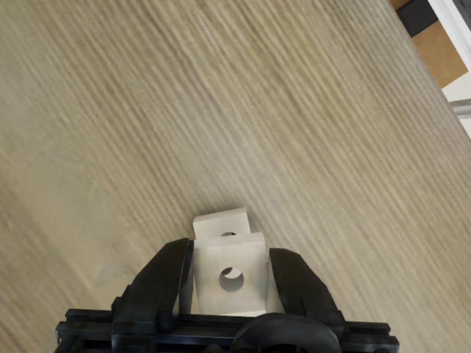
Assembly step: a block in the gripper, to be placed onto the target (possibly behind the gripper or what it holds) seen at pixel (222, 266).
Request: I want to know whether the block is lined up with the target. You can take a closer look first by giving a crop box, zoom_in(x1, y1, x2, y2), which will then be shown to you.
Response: zoom_in(180, 220, 290, 330)
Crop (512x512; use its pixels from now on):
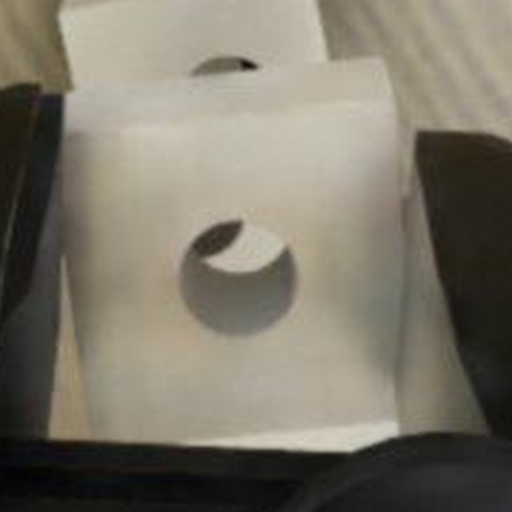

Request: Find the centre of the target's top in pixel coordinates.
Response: (197, 214)

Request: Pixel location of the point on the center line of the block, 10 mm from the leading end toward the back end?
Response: (240, 258)

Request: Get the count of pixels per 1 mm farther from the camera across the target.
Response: 10.0

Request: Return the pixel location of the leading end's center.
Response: (240, 220)

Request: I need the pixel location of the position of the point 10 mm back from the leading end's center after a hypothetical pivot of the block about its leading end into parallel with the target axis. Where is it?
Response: (239, 259)

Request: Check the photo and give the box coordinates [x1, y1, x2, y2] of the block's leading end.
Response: [64, 53, 412, 382]

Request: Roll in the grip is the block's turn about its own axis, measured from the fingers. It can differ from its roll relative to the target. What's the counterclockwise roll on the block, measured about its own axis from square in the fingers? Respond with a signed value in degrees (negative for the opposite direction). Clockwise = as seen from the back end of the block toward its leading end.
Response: +9

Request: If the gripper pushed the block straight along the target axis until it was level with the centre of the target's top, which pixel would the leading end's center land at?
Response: (240, 215)

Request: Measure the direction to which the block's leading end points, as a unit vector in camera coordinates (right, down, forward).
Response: [-0.01, -0.10, 0.99]
